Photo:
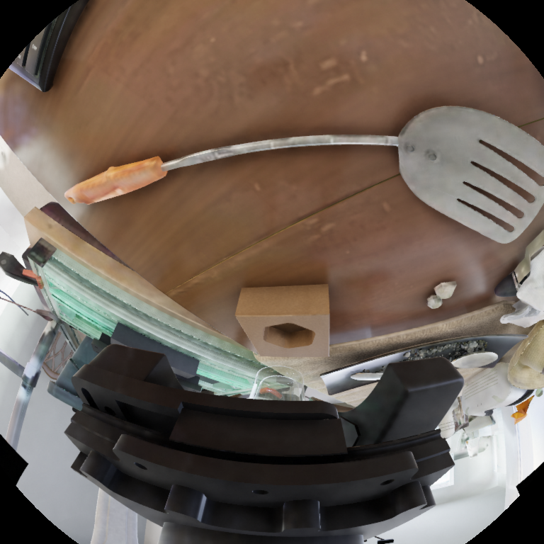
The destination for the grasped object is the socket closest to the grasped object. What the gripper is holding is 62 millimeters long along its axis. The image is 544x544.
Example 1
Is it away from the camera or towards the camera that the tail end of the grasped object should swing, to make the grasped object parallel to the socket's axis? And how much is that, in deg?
10 degrees away
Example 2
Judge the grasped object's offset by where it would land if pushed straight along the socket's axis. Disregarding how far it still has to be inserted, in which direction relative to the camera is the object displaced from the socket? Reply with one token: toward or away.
away
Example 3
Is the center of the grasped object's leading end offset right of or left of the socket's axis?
left
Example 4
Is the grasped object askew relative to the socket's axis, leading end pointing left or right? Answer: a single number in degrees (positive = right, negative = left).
0
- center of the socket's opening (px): [288, 336]
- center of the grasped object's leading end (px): [280, 376]
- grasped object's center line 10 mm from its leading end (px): [278, 387]
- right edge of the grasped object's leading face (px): [303, 377]
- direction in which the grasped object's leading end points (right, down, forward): [0.11, -0.60, 0.80]
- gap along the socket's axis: 33 mm
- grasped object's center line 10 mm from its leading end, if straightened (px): [278, 388]
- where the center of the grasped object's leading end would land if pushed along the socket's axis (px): [283, 338]
